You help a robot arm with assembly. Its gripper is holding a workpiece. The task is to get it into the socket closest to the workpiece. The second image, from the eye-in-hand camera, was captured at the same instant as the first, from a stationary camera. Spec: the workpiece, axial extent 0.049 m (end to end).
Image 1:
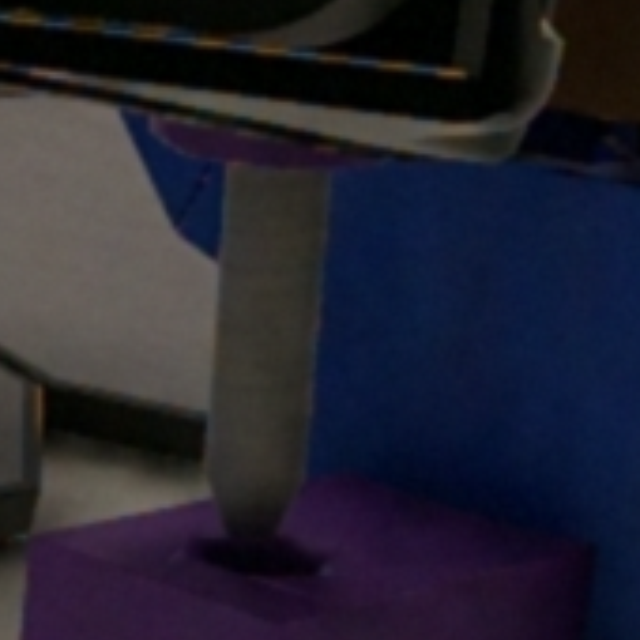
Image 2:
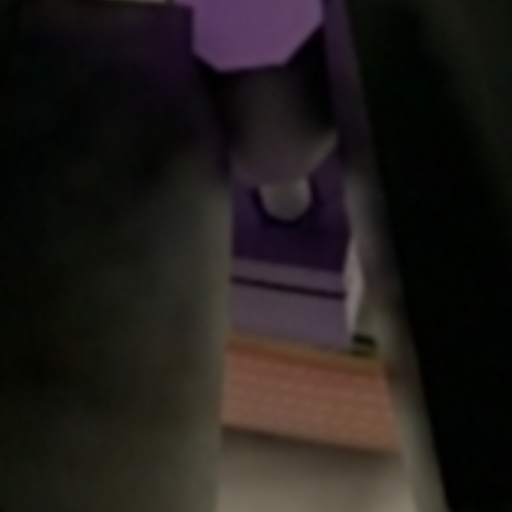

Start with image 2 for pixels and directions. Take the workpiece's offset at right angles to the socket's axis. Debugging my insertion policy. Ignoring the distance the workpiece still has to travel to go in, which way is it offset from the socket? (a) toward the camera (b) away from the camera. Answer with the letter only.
a
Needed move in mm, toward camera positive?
-2.4 mm
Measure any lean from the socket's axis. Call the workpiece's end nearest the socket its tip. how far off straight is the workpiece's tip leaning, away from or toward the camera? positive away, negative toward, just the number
+4°
